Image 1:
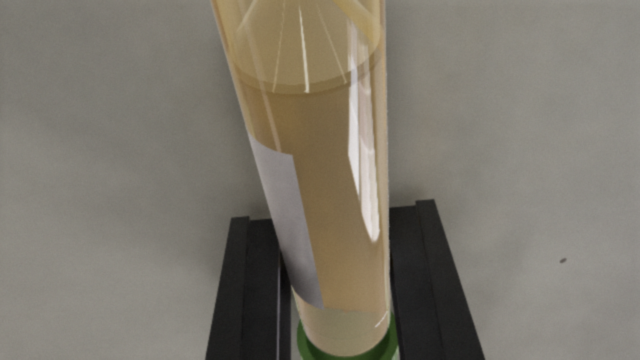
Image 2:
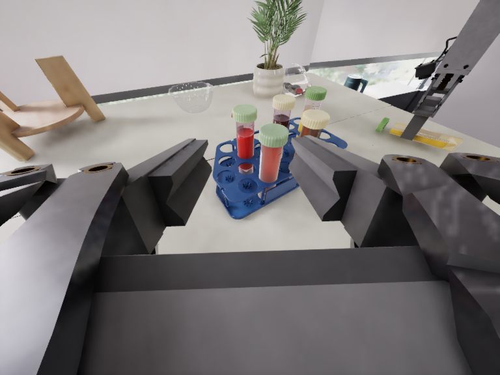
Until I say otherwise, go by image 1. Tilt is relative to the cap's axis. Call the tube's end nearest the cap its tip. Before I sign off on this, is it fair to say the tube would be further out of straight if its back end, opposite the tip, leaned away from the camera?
No

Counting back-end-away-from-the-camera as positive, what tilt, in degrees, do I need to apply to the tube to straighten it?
4 degrees

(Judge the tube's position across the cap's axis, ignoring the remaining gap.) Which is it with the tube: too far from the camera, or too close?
Too close to the camera, 2.8 mm.
